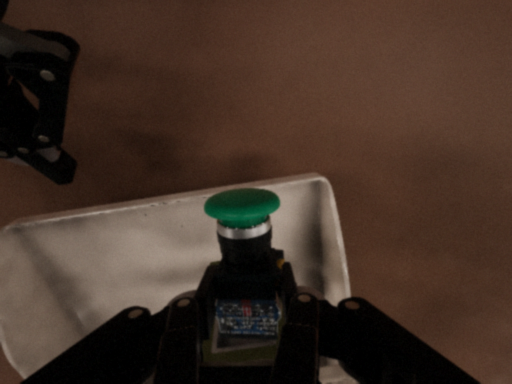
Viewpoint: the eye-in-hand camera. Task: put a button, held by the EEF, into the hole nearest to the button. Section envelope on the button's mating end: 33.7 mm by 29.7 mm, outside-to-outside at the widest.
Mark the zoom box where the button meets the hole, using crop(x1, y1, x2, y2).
crop(90, 104, 370, 384)
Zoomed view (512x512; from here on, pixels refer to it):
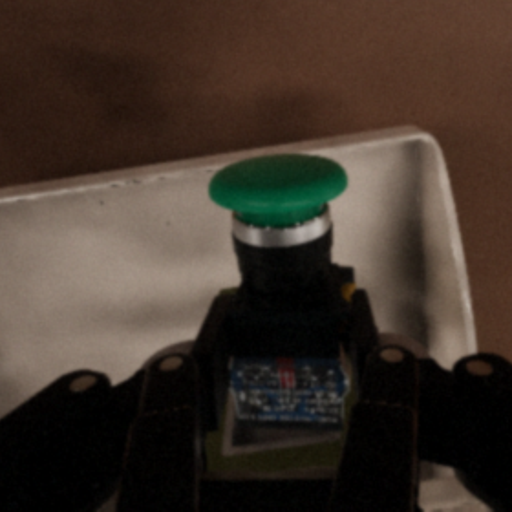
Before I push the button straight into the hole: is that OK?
No. Tilt the button's back end 7° to the left and 8° nearer to the camera, pivoting on its leading end. Turn it 7° anticlockwise, as seen from its back end. Shift the button 5.5 mm to the left and 15.0 mm further from the camera. Then slide it straight in.
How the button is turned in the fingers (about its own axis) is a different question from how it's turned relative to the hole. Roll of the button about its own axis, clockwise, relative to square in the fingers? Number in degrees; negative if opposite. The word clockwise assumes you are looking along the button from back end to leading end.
6
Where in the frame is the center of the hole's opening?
[281, 400]
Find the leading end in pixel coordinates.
[296, 394]
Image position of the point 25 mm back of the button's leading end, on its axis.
[290, 328]
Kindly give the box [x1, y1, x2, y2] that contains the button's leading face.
[238, 363, 345, 432]
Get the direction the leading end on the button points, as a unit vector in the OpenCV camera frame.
[0.07, 0.96, 0.27]
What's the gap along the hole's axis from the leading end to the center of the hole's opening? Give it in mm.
19.0 mm
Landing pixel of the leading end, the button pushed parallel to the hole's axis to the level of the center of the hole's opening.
[305, 431]
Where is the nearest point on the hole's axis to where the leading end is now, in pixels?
[271, 364]
